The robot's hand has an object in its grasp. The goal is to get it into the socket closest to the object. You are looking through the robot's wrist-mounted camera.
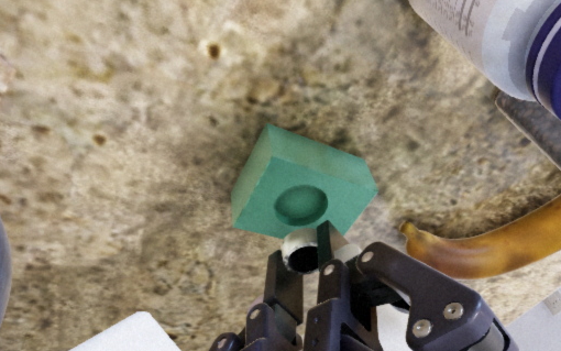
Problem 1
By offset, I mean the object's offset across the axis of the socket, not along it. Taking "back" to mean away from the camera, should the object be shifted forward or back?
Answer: forward

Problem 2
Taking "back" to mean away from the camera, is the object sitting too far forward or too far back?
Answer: too far back

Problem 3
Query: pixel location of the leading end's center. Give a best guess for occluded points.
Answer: (303, 244)

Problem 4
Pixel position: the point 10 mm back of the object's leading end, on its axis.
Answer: (306, 258)

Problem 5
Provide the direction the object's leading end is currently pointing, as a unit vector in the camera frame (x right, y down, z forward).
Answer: [-0.17, -0.66, 0.73]

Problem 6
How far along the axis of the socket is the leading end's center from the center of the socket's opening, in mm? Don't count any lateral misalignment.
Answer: 20.0 mm

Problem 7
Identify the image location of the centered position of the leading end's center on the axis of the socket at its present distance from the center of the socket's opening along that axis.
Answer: (307, 232)
